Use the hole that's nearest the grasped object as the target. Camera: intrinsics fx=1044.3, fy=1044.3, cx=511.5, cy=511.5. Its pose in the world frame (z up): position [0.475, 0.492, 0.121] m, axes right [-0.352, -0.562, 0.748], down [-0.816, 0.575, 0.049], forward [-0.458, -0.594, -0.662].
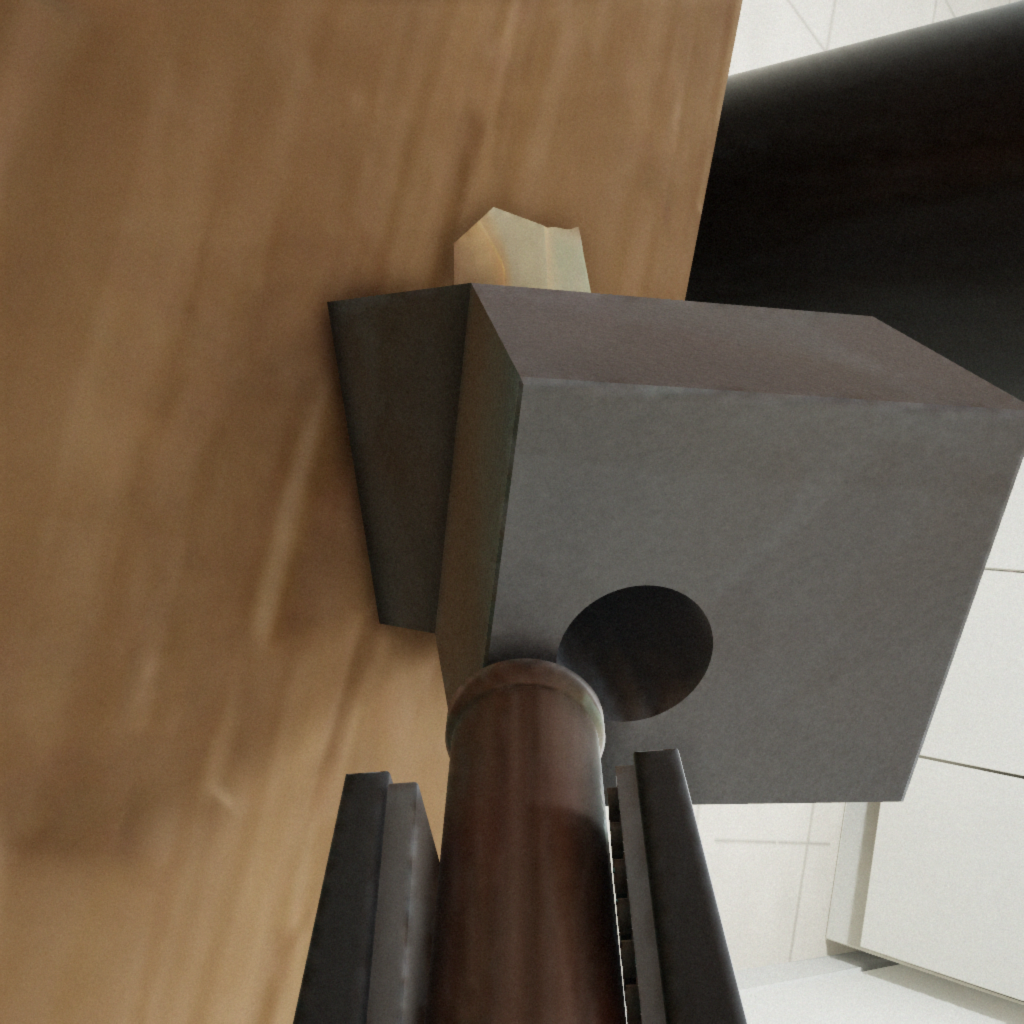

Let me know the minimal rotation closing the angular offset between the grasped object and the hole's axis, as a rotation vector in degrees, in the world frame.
[9, -2, 2]

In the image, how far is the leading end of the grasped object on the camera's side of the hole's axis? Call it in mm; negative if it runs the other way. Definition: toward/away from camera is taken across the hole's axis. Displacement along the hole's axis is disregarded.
-1

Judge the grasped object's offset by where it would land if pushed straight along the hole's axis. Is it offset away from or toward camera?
Away
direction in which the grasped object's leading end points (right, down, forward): [0.01, -0.45, 0.89]

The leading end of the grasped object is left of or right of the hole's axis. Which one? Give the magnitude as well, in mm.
left, 17 mm
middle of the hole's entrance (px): (635,655)

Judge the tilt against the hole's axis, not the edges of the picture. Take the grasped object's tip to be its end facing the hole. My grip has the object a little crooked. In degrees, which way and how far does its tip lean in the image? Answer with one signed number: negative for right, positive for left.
-10°

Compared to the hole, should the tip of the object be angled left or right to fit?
Left.

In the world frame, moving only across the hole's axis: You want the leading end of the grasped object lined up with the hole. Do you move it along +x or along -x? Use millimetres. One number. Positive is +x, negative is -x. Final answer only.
1
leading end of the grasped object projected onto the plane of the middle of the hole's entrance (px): (521,706)
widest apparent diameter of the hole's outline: 161 px
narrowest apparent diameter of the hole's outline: 130 px

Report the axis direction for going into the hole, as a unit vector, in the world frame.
[0.00, -0.69, -0.73]
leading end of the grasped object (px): (525,720)
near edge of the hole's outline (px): (613,591)
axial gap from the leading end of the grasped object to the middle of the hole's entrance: 3 mm
